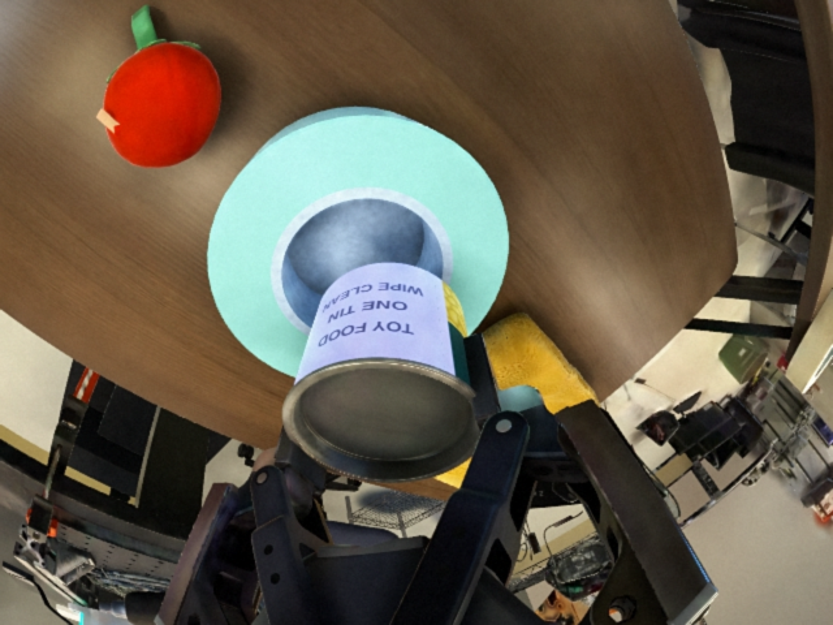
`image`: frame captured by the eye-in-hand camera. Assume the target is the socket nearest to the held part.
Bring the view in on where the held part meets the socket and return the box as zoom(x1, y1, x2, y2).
zoom(210, 90, 600, 480)
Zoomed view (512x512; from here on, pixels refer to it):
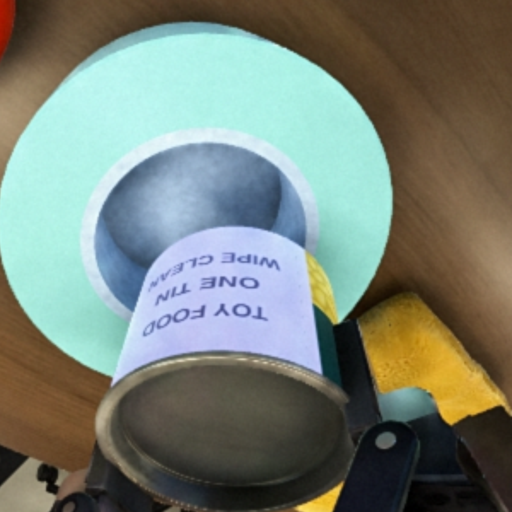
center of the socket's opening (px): [202, 245]
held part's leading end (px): [237, 311]
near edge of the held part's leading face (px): [216, 226]
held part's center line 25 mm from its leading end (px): [233, 364]
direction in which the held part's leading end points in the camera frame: [-0.02, -0.58, 0.81]
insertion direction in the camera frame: [-0.24, -0.58, 0.78]
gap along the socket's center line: 7.9 mm
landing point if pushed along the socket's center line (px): [232, 297]
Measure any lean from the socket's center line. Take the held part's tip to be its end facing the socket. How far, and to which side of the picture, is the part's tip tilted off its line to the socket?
12° to the right
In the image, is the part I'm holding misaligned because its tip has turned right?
Yes
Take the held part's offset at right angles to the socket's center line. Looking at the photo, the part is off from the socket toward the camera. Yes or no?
No
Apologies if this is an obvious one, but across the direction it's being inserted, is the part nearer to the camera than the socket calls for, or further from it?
further
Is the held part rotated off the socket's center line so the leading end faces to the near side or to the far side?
far side
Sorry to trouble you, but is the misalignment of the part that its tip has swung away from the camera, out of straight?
Yes
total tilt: 13°
